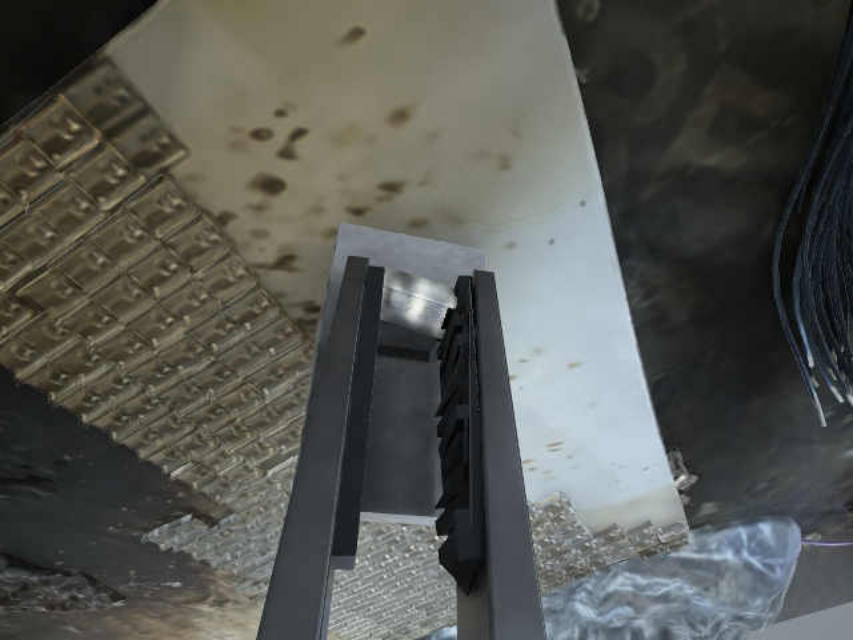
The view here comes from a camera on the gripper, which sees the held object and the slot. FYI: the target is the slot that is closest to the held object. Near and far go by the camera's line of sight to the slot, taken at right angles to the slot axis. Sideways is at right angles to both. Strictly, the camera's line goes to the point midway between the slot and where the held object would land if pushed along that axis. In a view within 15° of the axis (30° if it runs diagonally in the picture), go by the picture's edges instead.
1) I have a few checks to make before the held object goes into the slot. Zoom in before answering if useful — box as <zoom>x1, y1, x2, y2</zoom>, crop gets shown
<zoom>320, 230, 480, 390</zoom>
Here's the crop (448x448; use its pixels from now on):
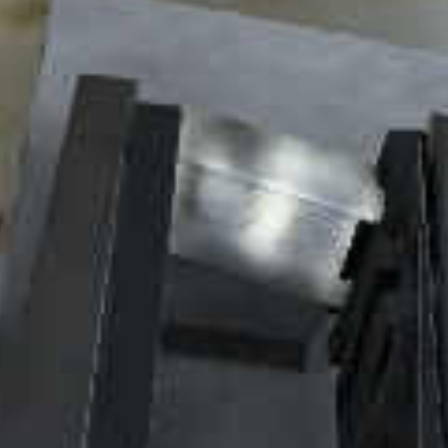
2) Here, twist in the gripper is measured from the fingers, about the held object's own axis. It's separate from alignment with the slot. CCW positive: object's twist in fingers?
-15°
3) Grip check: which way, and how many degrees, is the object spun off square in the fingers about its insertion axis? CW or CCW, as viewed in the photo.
CW 15°
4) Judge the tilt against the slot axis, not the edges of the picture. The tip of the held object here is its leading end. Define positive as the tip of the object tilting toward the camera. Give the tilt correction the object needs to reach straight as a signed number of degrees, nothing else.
-3
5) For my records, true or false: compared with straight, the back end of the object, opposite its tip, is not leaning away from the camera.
False
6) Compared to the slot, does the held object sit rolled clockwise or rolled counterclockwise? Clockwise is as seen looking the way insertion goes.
clockwise
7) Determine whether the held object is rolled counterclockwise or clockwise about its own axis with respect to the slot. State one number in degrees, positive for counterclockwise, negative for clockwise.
-15
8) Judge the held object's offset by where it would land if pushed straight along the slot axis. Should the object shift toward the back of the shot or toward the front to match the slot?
Toward the front
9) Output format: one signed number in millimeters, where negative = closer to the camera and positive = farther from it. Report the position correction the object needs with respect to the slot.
-1
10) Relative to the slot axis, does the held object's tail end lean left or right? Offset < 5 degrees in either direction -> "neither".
left
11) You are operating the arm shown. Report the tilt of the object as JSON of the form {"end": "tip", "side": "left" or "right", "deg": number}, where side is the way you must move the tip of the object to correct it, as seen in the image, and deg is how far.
{"end": "tip", "side": "left", "deg": 7}
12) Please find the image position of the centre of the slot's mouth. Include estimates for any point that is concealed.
(226, 326)
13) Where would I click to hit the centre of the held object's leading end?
(255, 258)
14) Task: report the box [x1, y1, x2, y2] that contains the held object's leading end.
[145, 202, 362, 316]
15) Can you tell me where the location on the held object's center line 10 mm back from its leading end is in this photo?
(271, 179)
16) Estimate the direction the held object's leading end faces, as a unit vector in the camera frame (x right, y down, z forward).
[-0.14, 0.54, 0.83]
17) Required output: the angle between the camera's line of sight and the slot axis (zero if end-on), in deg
26 degrees
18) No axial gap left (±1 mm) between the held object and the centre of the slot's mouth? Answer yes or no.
no
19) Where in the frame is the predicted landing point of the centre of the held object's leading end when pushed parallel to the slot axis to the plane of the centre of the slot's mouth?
(227, 317)
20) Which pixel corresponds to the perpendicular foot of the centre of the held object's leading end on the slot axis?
(254, 267)
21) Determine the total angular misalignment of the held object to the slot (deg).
8 degrees
